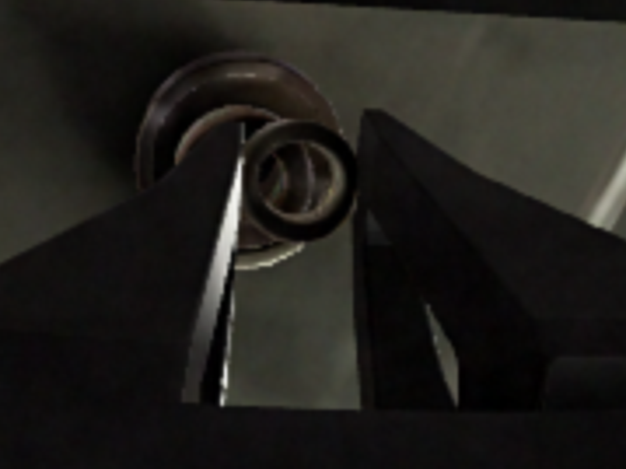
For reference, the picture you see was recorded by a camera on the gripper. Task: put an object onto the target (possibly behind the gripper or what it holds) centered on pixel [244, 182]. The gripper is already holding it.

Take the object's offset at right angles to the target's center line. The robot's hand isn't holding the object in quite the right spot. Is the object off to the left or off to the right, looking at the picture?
It's off to the right.

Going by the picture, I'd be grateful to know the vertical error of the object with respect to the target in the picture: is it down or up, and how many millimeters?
Up, 1.0 mm

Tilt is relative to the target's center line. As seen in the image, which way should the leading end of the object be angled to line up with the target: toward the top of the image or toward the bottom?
top

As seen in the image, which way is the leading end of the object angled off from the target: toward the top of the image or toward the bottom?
bottom

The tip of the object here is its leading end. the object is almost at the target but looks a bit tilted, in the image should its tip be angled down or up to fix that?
its tip should be angled up.
